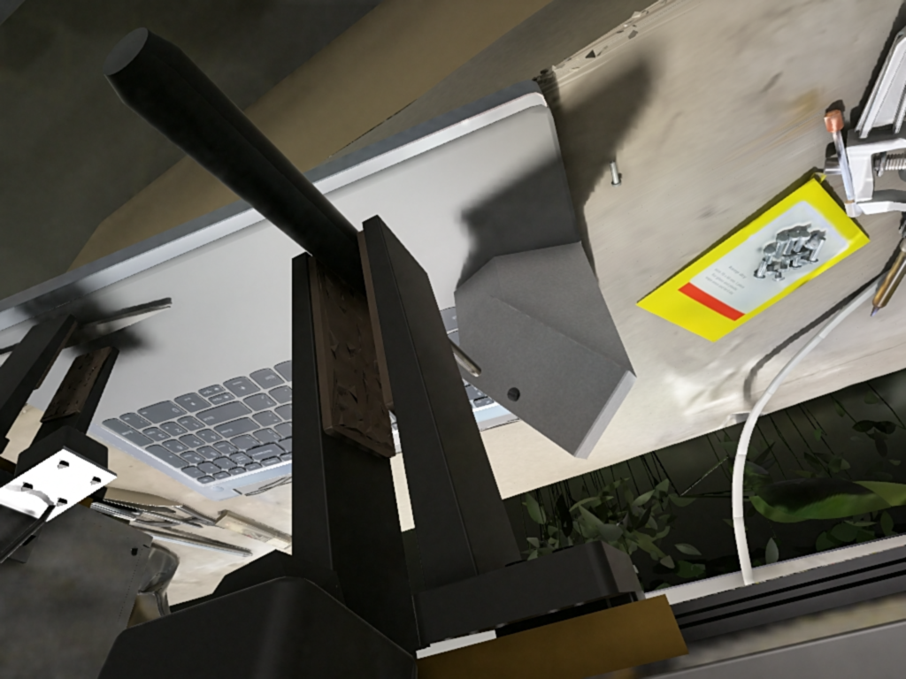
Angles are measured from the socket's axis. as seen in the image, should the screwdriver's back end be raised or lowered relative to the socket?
it should be lowered.

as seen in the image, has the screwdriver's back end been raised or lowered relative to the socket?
it's been raised.

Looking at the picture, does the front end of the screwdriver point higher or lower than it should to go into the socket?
lower

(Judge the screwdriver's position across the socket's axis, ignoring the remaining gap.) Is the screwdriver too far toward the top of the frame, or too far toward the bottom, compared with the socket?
Too far toward the top

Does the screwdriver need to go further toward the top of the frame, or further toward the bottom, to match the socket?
Further toward the bottom

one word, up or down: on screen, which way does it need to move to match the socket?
down

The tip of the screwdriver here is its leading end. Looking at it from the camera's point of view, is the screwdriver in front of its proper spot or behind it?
behind

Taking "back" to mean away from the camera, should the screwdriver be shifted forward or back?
forward

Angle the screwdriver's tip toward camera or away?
toward

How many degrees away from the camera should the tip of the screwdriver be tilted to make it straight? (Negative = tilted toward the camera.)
-3°

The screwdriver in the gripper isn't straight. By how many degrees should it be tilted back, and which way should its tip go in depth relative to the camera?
3°, tip toward the camera
